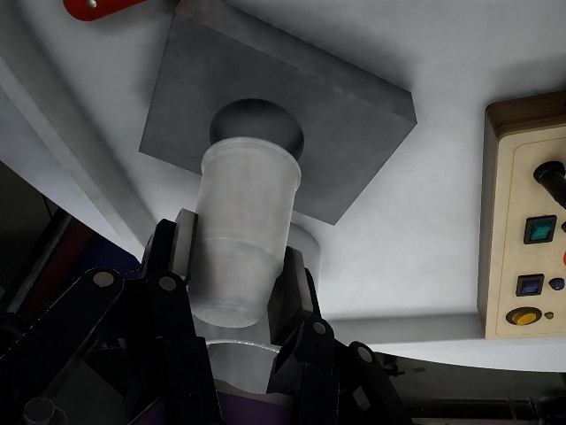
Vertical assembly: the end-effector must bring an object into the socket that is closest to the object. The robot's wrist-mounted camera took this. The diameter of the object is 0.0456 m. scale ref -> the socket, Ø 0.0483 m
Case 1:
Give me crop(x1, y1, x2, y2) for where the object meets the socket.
crop(40, 0, 390, 350)
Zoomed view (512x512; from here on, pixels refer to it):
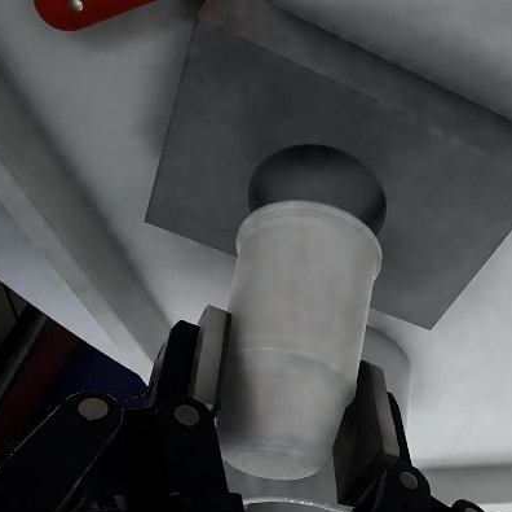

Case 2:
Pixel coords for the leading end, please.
(309, 250)

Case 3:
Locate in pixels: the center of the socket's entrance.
(316, 205)

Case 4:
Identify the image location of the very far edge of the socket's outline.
(305, 256)

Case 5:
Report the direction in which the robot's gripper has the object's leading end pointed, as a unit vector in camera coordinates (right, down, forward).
[0.10, -0.82, 0.56]

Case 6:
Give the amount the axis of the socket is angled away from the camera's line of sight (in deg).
37.6 degrees

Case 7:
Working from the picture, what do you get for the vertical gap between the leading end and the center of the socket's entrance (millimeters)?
27.2 mm

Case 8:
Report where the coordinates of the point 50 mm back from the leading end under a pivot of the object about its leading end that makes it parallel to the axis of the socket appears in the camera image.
(282, 375)

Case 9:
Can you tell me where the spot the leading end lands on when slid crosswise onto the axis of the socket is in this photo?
(305, 257)

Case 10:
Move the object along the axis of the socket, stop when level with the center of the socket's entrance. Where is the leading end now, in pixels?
(321, 199)

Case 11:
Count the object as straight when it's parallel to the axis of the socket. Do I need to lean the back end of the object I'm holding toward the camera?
Yes.

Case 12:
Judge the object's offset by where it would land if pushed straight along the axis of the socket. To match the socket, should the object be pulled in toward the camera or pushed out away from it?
Pushed out

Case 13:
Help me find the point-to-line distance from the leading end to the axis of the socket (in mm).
3.4 mm
